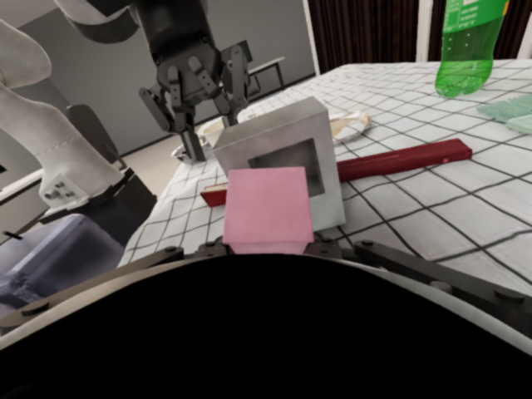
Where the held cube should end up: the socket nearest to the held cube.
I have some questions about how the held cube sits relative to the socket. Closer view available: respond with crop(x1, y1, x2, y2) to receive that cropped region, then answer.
crop(170, 110, 370, 310)
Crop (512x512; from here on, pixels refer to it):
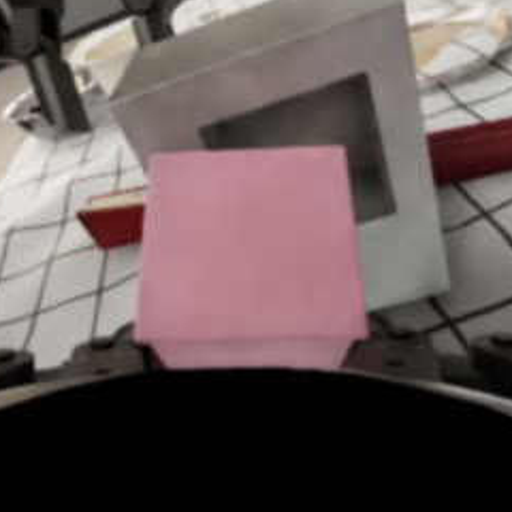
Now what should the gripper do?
Swing the held cube's rear end 2.7° right and 26.0° toward the camera, pivoting on its leading end. Twist it 17.0° counterclockwise, as seen from its rear end. Move the held cube 17 mm right and 3 mm away from the camera. Then slide it straight in.
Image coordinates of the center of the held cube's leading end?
(249, 197)
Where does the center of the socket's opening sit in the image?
(303, 173)
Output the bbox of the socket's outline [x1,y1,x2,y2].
[196, 70, 398, 254]
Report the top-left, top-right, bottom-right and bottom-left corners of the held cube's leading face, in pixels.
(148, 150), (345, 142), (325, 233), (178, 238)
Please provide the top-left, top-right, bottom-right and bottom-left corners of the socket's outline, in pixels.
(196, 128), (367, 70), (398, 213), (252, 254)
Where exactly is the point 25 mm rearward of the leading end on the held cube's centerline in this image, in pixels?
(251, 274)
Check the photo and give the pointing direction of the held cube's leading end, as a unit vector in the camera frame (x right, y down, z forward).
[-0.02, -0.88, 0.47]
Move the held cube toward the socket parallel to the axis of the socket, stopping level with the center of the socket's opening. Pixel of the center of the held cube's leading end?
(248, 172)
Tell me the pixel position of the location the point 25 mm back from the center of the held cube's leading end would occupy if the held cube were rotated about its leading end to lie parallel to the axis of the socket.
(250, 248)
